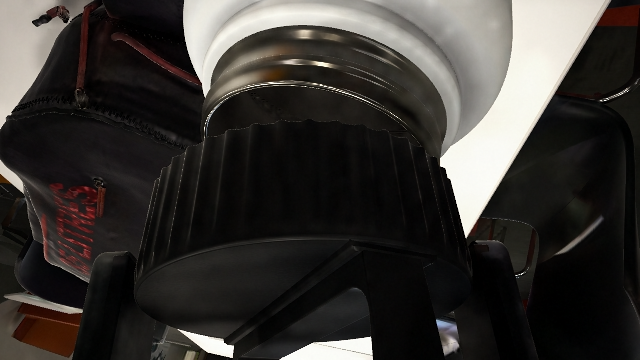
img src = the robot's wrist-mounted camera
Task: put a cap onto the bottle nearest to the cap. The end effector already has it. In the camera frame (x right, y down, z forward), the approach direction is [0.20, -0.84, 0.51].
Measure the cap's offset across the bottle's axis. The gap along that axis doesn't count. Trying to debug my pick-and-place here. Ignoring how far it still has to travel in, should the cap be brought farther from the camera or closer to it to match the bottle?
Closer
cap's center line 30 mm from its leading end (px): x=307, y=340
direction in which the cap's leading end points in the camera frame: [-0.04, -0.85, 0.53]
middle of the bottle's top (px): x=314, y=165
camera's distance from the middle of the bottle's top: 11.1 cm
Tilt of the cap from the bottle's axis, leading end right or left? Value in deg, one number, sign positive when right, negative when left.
-14
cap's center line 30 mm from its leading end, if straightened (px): x=272, y=338
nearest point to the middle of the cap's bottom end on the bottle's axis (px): x=304, y=204
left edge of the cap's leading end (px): x=154, y=204
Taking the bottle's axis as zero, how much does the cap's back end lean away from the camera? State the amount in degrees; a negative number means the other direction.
-3
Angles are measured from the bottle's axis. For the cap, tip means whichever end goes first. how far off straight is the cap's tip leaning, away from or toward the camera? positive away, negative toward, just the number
+3°
